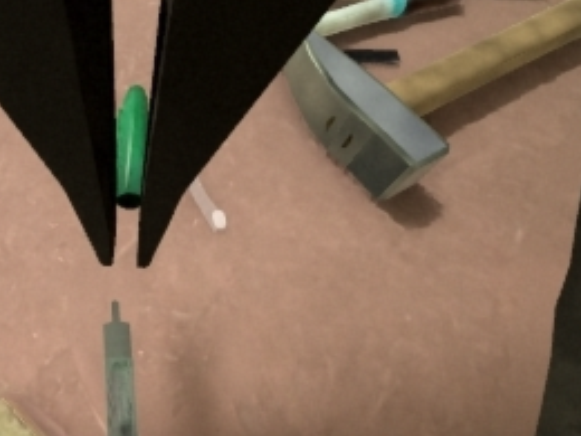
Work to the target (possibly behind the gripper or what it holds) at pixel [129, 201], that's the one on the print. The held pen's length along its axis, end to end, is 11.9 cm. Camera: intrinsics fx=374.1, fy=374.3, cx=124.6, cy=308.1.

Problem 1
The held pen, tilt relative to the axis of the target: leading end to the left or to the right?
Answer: left

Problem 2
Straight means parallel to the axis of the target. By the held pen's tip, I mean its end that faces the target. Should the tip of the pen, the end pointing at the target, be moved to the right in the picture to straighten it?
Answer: Yes

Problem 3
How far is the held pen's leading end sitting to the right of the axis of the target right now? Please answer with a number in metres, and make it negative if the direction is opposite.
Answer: -0.0021

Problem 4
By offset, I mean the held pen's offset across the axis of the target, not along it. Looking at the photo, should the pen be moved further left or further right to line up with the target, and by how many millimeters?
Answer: Further right, 2.1 mm

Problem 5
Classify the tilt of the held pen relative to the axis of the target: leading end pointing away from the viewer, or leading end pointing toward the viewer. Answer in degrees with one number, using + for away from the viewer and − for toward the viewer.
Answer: 0

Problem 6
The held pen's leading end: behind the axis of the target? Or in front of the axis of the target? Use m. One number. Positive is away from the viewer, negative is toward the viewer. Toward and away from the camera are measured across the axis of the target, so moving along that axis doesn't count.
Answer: -0.0015
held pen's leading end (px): (115, 300)
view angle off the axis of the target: 53°
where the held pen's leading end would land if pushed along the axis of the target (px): (122, 197)
